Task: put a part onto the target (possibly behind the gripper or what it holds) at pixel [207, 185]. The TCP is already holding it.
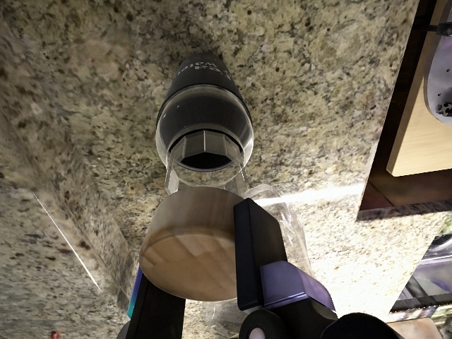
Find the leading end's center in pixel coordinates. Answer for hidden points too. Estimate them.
[208, 226]

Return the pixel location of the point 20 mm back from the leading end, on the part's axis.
[202, 265]

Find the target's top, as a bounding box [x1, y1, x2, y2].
[164, 149, 248, 215]

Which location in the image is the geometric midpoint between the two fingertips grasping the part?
[209, 233]

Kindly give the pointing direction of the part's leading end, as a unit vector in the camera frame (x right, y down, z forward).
[0.06, -0.58, 0.81]

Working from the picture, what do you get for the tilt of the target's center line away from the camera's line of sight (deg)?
37 degrees

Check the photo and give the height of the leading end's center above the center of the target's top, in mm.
19.3 mm

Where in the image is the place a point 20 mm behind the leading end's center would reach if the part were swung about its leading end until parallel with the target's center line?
[209, 264]

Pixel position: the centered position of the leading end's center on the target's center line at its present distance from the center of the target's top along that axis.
[207, 211]

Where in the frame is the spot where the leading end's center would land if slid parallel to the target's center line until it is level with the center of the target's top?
[207, 199]

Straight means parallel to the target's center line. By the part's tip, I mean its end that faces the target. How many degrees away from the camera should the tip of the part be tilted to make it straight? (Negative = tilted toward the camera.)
2°

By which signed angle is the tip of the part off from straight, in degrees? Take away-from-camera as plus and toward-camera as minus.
-2°

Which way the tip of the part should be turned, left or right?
It should be turned to the left.

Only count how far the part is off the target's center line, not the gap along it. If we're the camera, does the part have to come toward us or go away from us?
toward us
